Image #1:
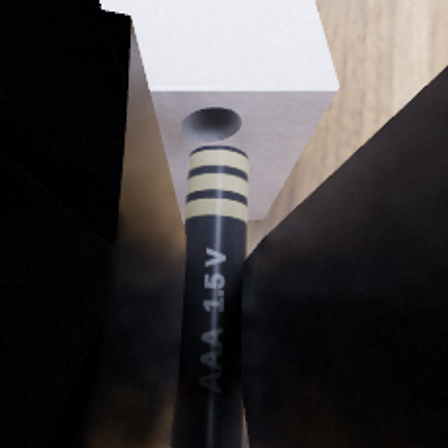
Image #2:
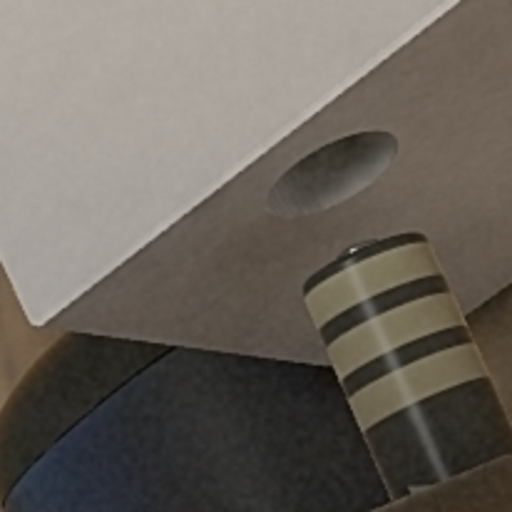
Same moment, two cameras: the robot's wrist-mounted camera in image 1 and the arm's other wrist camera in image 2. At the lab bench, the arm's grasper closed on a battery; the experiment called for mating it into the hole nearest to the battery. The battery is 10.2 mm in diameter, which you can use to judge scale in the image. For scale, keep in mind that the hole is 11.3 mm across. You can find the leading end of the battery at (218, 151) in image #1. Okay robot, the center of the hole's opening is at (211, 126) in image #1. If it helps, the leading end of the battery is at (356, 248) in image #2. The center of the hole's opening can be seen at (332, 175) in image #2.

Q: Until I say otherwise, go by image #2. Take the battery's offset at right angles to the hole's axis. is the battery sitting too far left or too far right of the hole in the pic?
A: too far left

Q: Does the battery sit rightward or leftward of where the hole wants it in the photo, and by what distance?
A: Leftward, 1 mm

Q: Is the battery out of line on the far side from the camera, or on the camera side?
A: On the camera side, 3 mm.

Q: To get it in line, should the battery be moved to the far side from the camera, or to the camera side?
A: To the far side from the camera, 3 mm.

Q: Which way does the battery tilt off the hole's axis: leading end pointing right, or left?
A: Right

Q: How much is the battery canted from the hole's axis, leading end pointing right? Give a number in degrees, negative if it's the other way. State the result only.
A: 4.7

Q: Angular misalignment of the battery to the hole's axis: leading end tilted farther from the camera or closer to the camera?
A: Closer
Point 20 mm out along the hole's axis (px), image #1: (223, 227)
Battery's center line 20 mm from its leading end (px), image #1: (213, 269)
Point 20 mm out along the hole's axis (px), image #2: (453, 395)
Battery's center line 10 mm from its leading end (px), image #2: (411, 370)
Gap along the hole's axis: 7 mm
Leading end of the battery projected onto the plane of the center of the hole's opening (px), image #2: (312, 167)
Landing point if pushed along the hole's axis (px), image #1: (214, 115)
